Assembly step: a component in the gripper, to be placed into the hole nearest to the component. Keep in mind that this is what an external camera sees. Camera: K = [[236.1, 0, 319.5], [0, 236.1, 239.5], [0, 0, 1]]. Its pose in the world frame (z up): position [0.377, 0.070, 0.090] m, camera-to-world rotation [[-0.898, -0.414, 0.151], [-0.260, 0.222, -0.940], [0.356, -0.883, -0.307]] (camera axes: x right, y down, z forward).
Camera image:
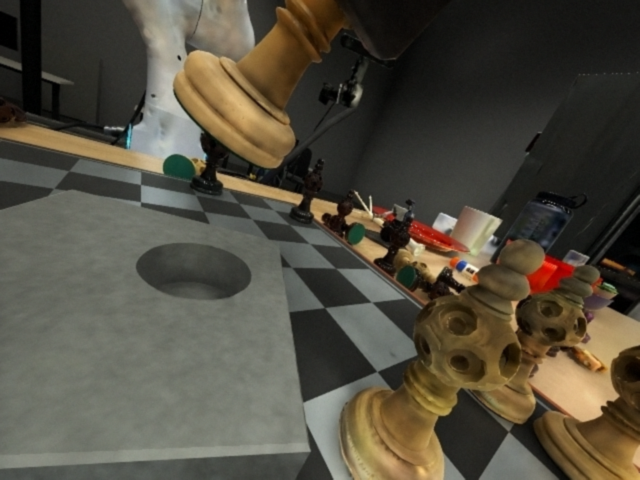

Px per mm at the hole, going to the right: 3.6
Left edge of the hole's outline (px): [138, 258]
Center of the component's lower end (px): [231, 129]
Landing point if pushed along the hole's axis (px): [199, 266]
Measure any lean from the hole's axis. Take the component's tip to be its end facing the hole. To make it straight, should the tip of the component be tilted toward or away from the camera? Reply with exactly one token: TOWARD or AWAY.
TOWARD
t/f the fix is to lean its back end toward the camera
false
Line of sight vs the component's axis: 73 deg
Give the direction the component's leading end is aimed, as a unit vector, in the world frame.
[0.42, -0.02, -0.91]
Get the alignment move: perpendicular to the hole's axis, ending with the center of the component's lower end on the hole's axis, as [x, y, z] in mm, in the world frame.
[-0.4, -0.3, 0.0]
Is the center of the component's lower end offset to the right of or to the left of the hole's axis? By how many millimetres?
0.5 mm left
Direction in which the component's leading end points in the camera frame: [-0.69, 0.62, 0.36]
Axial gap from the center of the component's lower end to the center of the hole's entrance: 40.7 mm
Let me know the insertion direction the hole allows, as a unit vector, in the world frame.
[0.00, 0.00, -1.00]
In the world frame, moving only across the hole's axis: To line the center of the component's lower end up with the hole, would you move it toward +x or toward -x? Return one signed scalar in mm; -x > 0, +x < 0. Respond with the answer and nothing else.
0.4
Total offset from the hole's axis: 0.5 mm
